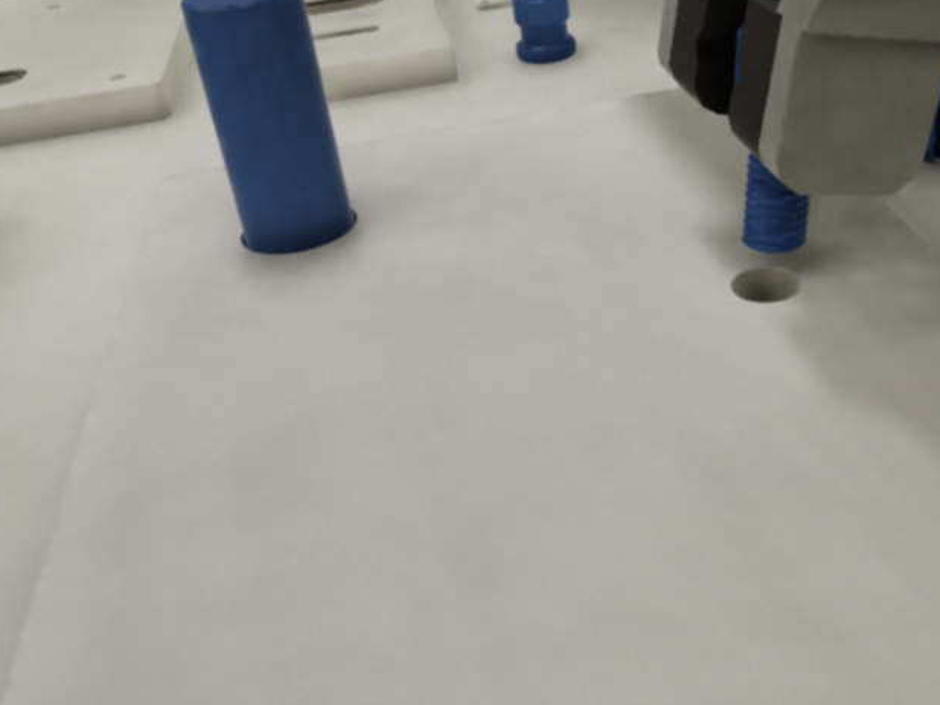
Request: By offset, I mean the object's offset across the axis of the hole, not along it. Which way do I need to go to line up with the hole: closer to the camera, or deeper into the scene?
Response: Closer to the camera.

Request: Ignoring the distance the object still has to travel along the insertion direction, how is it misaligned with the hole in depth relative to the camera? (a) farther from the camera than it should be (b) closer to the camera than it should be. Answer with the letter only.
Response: a

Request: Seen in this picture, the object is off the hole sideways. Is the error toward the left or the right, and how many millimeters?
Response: Toward the right, 1.1 mm

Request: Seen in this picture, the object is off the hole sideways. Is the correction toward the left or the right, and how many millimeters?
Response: Toward the left, 1.1 mm

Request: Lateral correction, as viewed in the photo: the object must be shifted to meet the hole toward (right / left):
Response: Left

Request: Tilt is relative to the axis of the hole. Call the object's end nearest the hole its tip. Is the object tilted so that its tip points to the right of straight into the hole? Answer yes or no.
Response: no

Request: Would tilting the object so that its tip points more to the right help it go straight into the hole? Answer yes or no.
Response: yes
